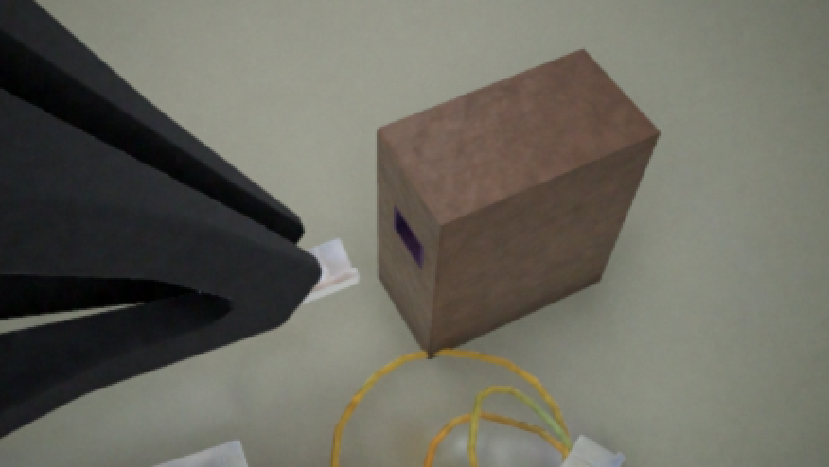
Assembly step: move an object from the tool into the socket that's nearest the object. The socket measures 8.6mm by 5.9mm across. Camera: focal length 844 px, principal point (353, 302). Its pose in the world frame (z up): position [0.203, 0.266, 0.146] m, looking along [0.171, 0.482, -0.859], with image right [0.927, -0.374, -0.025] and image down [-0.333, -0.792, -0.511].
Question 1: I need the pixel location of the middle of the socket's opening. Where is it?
(408, 237)
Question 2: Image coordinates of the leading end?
(350, 259)
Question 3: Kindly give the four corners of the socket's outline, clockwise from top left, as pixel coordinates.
(396, 208), (421, 245), (419, 265), (396, 229)
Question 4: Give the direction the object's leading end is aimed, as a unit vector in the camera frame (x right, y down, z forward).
[0.93, -0.35, 0.10]
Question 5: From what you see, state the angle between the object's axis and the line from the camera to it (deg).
84°
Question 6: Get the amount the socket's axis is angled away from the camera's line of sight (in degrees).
73°
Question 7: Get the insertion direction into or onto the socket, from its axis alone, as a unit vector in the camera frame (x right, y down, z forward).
[0.90, -0.39, 0.21]
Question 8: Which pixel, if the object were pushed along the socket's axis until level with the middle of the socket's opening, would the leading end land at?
(406, 235)
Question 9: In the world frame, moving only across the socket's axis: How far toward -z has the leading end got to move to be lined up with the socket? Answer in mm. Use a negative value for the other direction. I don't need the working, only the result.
-0.1
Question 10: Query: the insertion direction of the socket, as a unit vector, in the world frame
[1.00, 0.07, 0.00]
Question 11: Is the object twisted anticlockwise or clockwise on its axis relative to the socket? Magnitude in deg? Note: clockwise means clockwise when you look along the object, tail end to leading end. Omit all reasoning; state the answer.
Clockwise, 16°
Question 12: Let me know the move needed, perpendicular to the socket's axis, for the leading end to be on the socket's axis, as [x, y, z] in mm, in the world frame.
[0.0, -0.4, 0.1]
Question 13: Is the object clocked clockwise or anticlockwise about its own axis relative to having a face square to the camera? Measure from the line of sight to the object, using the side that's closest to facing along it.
Anticlockwise
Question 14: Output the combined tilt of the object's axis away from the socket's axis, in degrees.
7°
